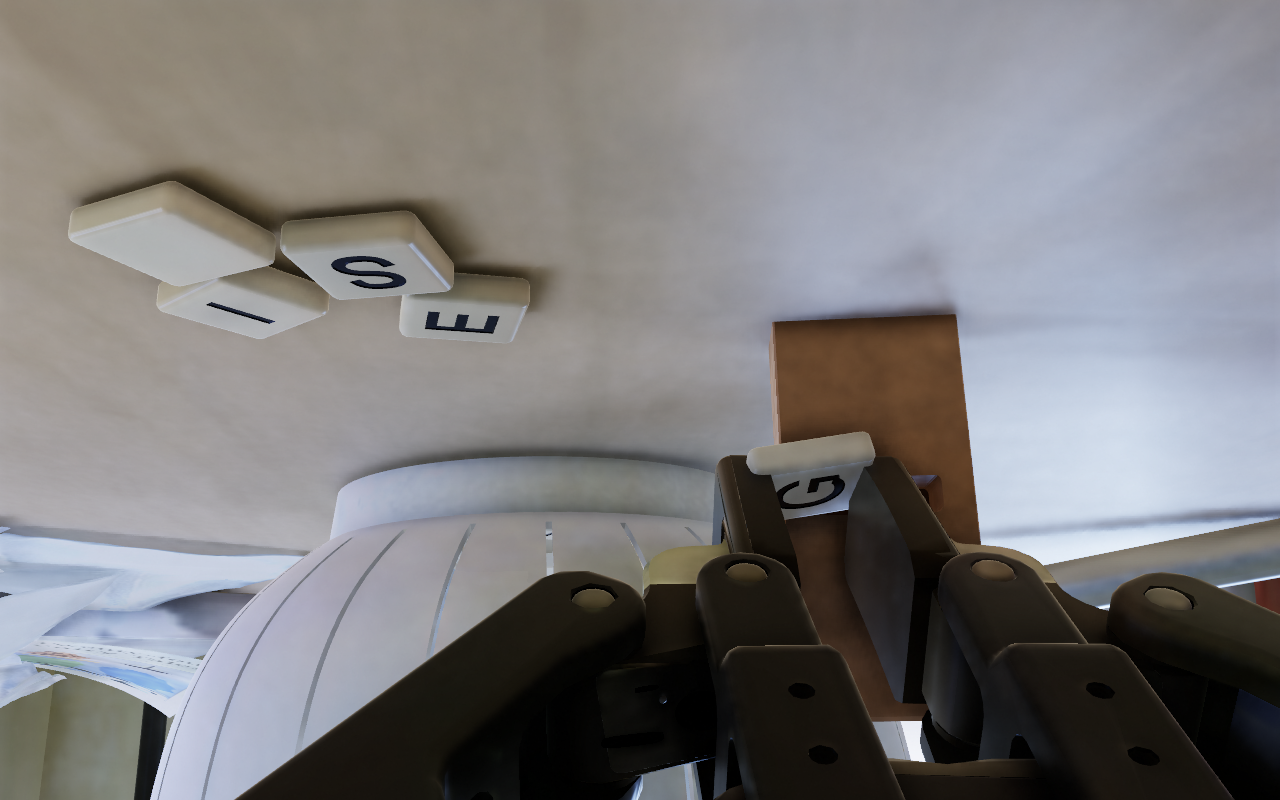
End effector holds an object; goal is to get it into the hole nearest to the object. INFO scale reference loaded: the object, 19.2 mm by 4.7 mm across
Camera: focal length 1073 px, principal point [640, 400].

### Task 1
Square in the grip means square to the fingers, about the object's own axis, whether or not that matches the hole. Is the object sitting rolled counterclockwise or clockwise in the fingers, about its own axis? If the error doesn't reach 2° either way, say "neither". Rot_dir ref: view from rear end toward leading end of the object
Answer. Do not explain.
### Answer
counterclockwise

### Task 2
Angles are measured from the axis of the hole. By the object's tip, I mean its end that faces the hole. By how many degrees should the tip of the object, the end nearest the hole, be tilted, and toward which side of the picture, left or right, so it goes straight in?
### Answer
3° to the right

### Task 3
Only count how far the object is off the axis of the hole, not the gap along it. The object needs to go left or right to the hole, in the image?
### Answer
Right

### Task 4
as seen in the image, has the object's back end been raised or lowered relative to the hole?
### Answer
it's been raised.

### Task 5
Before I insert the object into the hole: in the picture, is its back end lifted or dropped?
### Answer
Lifted

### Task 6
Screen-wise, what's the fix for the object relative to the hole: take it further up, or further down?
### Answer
Take it further up on the screen.

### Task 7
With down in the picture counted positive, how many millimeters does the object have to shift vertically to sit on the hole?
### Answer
-2.3 mm

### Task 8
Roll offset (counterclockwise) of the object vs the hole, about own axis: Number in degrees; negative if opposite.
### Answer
9

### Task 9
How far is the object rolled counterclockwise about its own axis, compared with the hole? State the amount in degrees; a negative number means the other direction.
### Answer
9

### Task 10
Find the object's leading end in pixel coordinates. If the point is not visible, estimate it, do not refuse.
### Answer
[798, 506]

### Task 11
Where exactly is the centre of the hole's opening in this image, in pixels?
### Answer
[880, 495]

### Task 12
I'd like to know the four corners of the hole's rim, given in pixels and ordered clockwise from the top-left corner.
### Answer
[816, 478], [941, 474], [944, 511], [819, 515]

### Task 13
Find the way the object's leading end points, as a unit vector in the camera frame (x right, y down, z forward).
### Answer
[0.01, 0.52, 0.85]

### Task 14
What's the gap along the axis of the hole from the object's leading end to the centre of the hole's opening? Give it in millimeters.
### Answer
Unclear from nearly end-on: about 0 to 11 mm. A side view would help.

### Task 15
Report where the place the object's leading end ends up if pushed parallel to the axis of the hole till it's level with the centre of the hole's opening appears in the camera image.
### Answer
[796, 509]
